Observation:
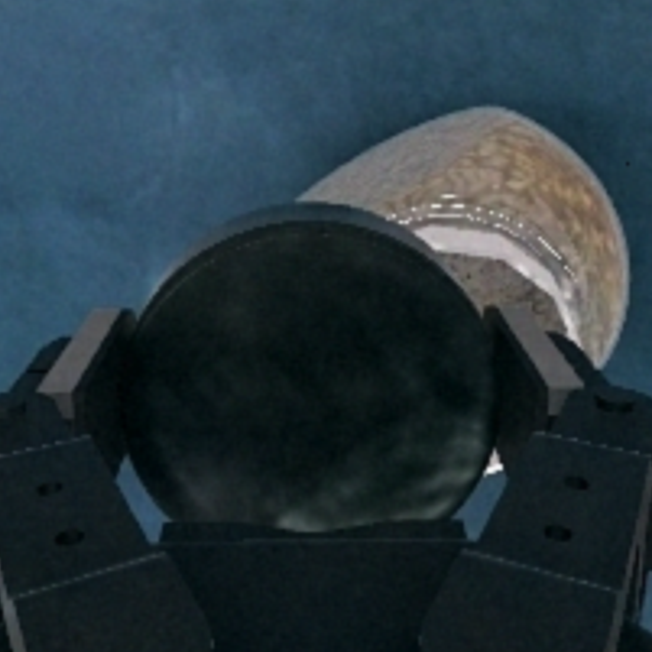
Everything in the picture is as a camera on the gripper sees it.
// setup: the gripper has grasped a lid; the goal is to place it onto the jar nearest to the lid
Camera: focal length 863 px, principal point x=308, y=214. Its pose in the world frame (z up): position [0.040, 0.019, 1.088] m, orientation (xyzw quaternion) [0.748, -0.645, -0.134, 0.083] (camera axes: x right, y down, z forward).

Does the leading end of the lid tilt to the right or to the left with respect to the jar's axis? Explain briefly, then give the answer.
Leading end at x=309, y=372
10 mm back along its center line: x=310, y=397
If it were straight, that would be at x=304, y=400
The difference has a component of 6.1 px to the right
At about 5.93 px/mm, that's 6.1 / 5.93 = 1.0 mm
Its tail end leans asin(1.0 / 10) = 6° that way, so its leading end points to the left
Answer: left
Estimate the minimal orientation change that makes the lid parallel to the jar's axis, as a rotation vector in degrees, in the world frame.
[-5, -5, 0]
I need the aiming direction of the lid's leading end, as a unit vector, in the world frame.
[-0.08, 0.09, -0.99]
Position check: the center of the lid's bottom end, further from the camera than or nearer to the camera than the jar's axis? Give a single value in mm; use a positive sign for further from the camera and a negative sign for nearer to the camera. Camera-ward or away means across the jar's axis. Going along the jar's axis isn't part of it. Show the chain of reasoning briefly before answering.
Leading end at x=309, y=372, jar at x=448, y=368
Gap along the axis ≈ 30.0 mm
Pushed straight on, it lands at x=322, y=305
Its miss has a component of 58.8 px nearer to the camera
Scale that way ≈ 4.28 px/mm
Offset = 58.8 / 4.28 = 13.7 mm
Answer: -13.7
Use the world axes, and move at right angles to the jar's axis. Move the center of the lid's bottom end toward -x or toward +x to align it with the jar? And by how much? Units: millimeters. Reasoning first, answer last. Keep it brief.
Move to the right ≈ 26.9 mm, along [0.14, -0.99, 0.00]
Move further from the camera ≈ 13.7 mm, along [-0.99, -0.14, 0.00]
x: 26.9 × 0.14 + 13.7 × -0.99 = -9.8 mm
Answer: -x, 9.8 mm
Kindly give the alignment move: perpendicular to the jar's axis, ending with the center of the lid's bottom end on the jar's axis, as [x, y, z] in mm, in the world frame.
[-9.7, -28.6, 0.0]
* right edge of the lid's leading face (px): x=485, y=371
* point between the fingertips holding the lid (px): x=309, y=361
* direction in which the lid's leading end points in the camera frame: [-0.01, -0.23, 0.97]
